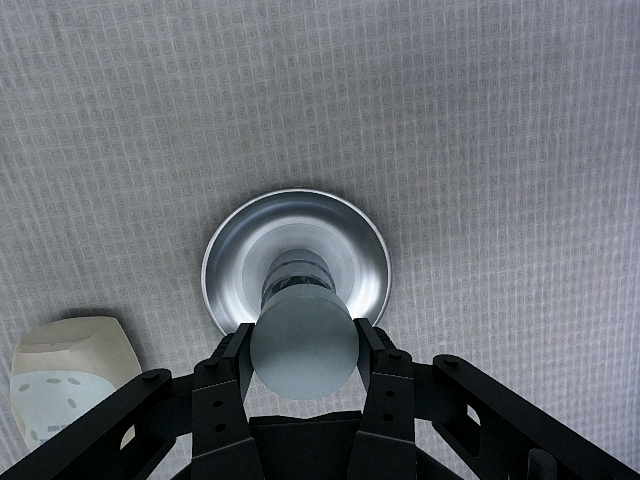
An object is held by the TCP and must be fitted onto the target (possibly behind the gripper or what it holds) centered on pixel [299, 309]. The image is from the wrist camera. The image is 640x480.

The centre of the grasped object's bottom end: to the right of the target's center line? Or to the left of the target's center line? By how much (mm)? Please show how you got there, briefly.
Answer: Leading end at (305, 330), target at (299, 309)
Gap along the axis ≈ 14.4 mm
Pushed straight on, it lands at (304, 317)
Its miss has a component of 4.6 px to the right
Scale that way ≈ 1.7 px/mm
Offset = 4.6 / 1.7 = 2.7 mm
=> 2.7 mm right

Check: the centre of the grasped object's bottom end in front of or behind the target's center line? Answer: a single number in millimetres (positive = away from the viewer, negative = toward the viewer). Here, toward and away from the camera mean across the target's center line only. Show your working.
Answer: Leading end at (305, 330), target at (299, 309)
Gap along the axis ≈ 14.4 mm
Pushed straight on, it lands at (304, 317)
Its miss has a component of 9.0 px away from the viewer
Scale that way ≈ 1.58 px/mm
Offset = 9.0 / 1.58 = 5.7 mm
=> +5.7

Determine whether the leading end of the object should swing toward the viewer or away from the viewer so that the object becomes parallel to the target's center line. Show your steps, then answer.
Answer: If it were straight, the object would be seen about 29° from end-on
It's seen about 23° from end-on
Its rear end leans 29 - 23 = 6° toward the viewer, so its leading end points away from the viewer
=> toward
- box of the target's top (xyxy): [260, 272, 336, 343]
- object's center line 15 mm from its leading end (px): (305, 342)
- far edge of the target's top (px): (300, 344)
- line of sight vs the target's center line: 25°
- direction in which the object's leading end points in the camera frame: [-0.06, -0.10, 0.99]
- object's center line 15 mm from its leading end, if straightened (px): (305, 345)
